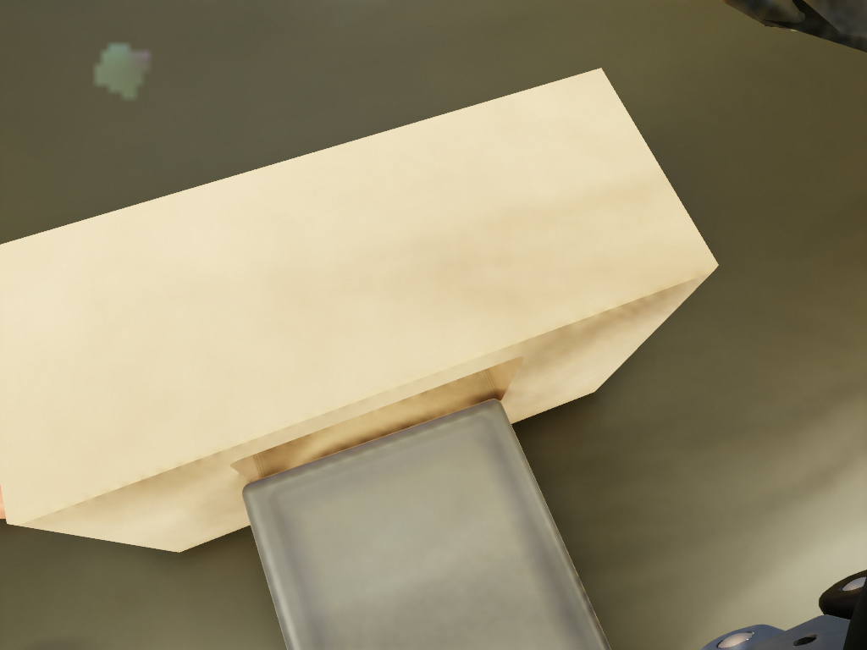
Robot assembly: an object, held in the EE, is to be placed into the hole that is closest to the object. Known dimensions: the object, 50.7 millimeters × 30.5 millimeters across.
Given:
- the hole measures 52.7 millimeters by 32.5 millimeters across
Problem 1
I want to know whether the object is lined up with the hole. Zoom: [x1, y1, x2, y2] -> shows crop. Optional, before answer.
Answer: [170, 120, 700, 650]
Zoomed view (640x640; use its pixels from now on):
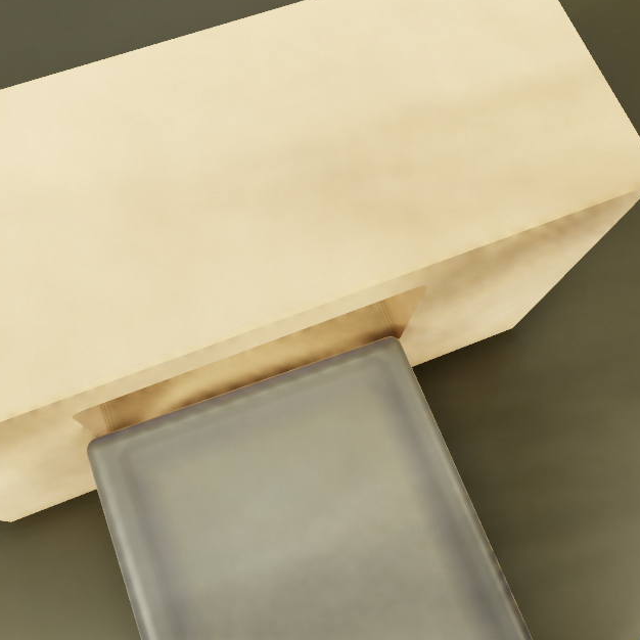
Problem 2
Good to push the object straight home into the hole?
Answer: No. Turn the object 9° counterclockwise, as seen from its rear end. Move the object 4.7 mm right and 10.6 mm toward the camera. Then push it straight in.
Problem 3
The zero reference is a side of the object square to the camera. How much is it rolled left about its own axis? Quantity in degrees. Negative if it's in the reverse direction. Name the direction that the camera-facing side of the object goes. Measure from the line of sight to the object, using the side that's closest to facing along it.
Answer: -10
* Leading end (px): x=240, y=405
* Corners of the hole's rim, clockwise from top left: x=68, y=415, x=430, y=282, x=398, y=340, x=114, y=448
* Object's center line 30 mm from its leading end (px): x=306, y=585
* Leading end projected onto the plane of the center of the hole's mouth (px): x=236, y=395
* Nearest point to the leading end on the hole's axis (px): x=263, y=382
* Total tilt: 0°
